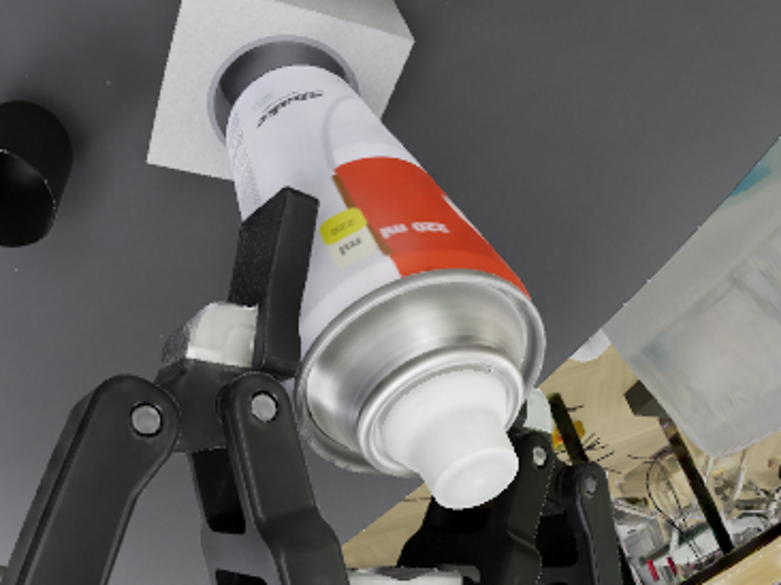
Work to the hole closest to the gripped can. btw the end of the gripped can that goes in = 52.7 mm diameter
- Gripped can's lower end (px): (295, 130)
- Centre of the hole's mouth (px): (283, 105)
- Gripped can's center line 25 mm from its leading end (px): (307, 154)
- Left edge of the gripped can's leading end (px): (227, 140)
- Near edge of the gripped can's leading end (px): (288, 64)
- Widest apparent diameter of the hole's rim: 140 px
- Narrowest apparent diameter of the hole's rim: 121 px
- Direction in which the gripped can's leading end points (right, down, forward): [-0.31, -0.44, 0.84]
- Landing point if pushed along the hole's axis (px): (294, 120)
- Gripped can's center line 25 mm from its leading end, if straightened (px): (299, 168)

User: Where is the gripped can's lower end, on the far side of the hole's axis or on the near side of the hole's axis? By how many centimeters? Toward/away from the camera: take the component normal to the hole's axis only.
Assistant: Far side, 0.7 cm

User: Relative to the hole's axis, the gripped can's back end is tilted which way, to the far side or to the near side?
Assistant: Near side

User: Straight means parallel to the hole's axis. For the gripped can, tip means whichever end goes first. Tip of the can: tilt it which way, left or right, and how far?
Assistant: 8° to the right
